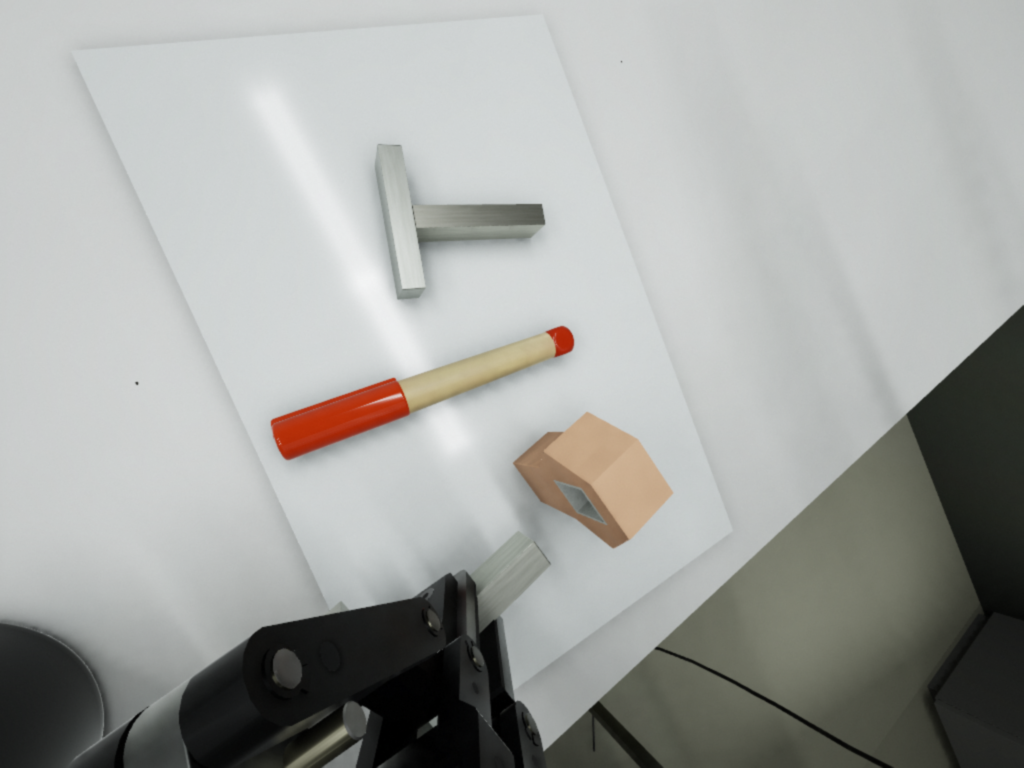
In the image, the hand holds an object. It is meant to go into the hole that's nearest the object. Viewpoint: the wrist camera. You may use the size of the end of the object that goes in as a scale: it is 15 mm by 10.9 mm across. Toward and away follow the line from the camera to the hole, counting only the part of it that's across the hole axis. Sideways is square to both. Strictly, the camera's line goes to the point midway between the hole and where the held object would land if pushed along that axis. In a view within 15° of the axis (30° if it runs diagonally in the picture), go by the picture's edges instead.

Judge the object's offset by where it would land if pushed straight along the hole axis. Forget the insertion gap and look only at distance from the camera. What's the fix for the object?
Move it toward the camera.
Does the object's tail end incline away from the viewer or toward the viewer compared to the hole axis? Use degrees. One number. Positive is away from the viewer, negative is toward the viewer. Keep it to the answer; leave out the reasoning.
+0.1
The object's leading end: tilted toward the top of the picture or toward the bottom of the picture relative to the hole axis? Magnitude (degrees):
Down, 0.6°
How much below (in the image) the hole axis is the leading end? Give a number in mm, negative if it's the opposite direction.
0
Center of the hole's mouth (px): (579, 501)
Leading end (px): (534, 546)
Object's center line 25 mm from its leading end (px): (481, 597)
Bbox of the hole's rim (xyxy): [556, 482, 603, 522]
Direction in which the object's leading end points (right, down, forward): [0.75, -0.58, 0.32]
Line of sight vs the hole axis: 74.2°
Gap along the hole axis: 23 mm
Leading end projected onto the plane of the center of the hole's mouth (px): (577, 504)
